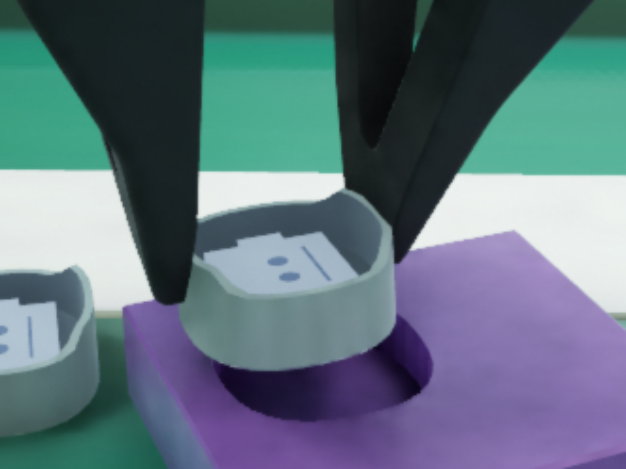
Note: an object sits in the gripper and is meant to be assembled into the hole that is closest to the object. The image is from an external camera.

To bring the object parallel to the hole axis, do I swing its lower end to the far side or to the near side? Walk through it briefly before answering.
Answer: If it were straight, the object would be seen about 61° from end-on
It's seen about 64° from end-on
Its rear end leans 64 - 61 = 3° to the far side, so its lower end points to the near side
Answer: far side
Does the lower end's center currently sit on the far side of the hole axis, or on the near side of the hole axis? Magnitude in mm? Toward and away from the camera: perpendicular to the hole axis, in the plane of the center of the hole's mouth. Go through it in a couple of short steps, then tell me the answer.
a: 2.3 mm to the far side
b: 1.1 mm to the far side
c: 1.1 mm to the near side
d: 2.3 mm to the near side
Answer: Lower end at x=286, y=316, hole at x=320, y=353
Gap along the axis ≈ 4.8 mm
Pushed straight in, it lands at x=287, y=350
Its miss has a component of 4.7 px to the far side
Scale that way ≈ 4.1 px/mm
Offset = 4.7 / 4.1 = 1.1 mm
Answer: b
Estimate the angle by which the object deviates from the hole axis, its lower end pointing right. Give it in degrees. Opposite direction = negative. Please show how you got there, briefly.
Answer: Lower end at x=286, y=316
10 mm back along its center line: x=281, y=242
If it were straight, that would be at x=285, y=244
The difference has a component of 3.2 px left
At about 8.33 px/mm, that's 3.2 / 8.33 = 0.4 mm
Its rear end leans asin(0.4 / 10) = 2° that way, so its lower end points right
Answer: 2
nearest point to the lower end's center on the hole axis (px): x=319, y=320
